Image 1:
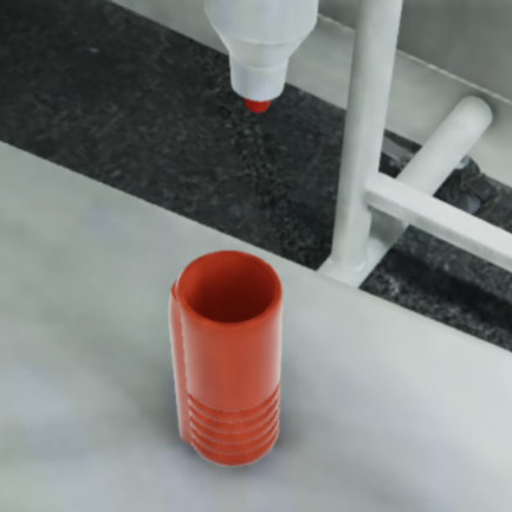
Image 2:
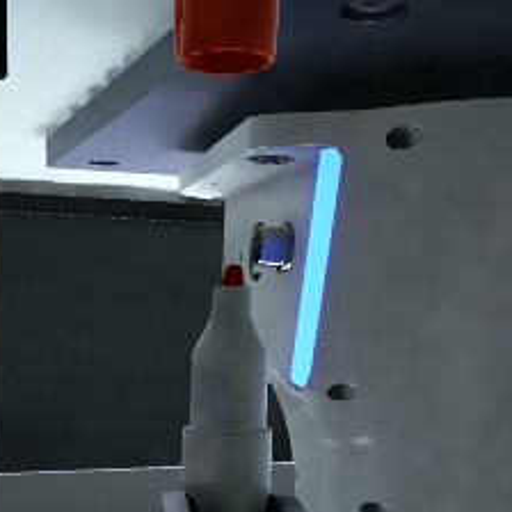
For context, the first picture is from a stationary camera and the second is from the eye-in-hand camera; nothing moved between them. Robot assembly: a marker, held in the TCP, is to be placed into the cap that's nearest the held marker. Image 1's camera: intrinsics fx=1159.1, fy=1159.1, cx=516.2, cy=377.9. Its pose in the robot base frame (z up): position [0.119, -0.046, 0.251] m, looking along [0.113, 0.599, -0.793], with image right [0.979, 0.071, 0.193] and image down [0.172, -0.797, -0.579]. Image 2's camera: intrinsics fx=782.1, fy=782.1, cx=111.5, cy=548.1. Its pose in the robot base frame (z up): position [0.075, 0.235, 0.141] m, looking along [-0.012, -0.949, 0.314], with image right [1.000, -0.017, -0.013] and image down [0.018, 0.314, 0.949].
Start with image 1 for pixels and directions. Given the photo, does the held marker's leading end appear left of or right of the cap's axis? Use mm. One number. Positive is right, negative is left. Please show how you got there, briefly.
Leading end at (256, 109), cap at (229, 288)
Gap along the axis ≈ 34.0 mm
Pushed straight in, it lands at (253, 266)
Its miss has a component of 23.6 px right
Scale that way ≈ 6.29 px/mm
Offset = 23.6 / 6.29 = 3.8 mm
Final answer: +3.8
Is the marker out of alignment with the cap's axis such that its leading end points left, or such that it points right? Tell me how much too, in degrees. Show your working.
Leading end at (256, 109)
10 mm back along its center line: (259, 49)
If it were straight, that would be at (257, 53)
The difference has a component of 1.8 px right
At about 7.6 px/mm, that's 1.8 / 7.6 = 0.2 mm
Its tail end leans asin(0.2 / 10) = 1° that way, so its leading end points left
Final answer: 1° left
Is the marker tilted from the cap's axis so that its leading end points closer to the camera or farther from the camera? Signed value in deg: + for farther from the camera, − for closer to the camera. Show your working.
If it were straight, the marker would be seen about 48° from end-on
It's seen about 52° from end-on
Its tail end leans 52 - 48 = 4° farther from the camera, so its leading end points closer to the camera
Final answer: -4
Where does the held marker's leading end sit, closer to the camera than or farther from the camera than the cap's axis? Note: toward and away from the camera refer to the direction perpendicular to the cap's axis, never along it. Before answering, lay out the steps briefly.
Image 1: leading end at (256, 109), cap at (229, 288)
Image 2: leading end at (233, 264), cap at (226, 61)
Let g be the gap along the axis, d the offset away from image 1's camera, and s the offset to the right in image 1
s ≈ 3.7 mm
In image 1 it looks 25.3 mm out along the axis: 0.64 g + 0.77 d - 0.01 s = 25.3
In image 2 it looks 31.9 mm out along the axis: 0.97 g - 0.23 d - 0.02 s = 31.9
Solving: g = 34.1 mm, d = 4.6 mm
Final answer: Farther
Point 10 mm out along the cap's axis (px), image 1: (229, 247)
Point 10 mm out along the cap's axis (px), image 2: (223, 124)
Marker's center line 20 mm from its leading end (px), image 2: (229, 375)
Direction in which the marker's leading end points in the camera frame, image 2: [0.01, -0.97, -0.24]
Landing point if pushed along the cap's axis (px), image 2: (246, 53)
